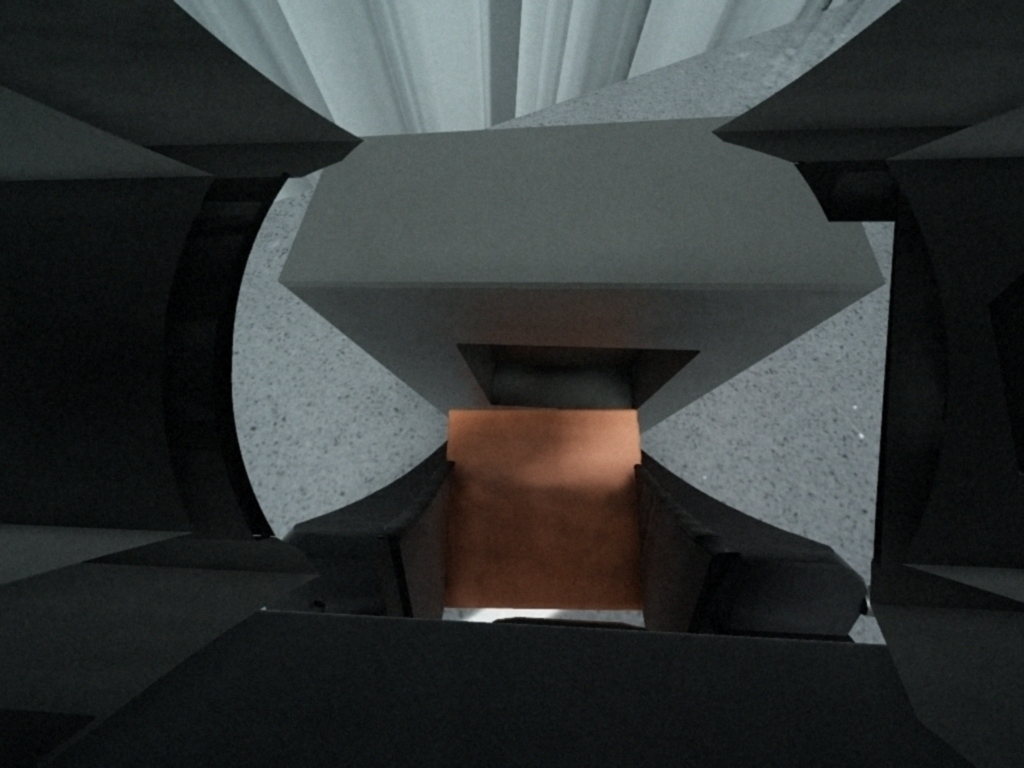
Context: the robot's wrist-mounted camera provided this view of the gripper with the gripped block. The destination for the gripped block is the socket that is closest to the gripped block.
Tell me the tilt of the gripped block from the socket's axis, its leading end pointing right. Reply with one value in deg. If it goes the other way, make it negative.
-4
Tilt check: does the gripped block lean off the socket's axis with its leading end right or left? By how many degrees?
4° left
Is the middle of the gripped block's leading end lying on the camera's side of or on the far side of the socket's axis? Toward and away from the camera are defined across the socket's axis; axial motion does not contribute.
Far side
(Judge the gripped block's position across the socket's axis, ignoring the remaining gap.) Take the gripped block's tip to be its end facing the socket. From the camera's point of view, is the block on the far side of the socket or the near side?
The far side
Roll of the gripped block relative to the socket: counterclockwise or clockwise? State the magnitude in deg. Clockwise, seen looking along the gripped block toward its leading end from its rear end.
4° clockwise
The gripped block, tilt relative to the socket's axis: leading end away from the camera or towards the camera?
Towards
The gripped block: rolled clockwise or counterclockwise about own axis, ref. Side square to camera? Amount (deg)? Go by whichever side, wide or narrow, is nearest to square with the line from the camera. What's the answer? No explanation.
3° clockwise
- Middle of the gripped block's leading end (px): (537, 419)
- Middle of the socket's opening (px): (564, 385)
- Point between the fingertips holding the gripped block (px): (538, 454)
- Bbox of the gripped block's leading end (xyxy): [448, 408, 638, 425]
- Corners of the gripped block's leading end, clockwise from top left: (448, 408), (638, 408), (594, 425), (474, 425)
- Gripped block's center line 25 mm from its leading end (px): (538, 480)
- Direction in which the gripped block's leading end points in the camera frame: [0.00, -0.97, 0.22]
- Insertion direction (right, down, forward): [0.08, -0.94, 0.33]
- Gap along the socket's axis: 0.78 cm
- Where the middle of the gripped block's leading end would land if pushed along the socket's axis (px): (538, 401)
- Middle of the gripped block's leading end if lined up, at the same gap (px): (564, 406)
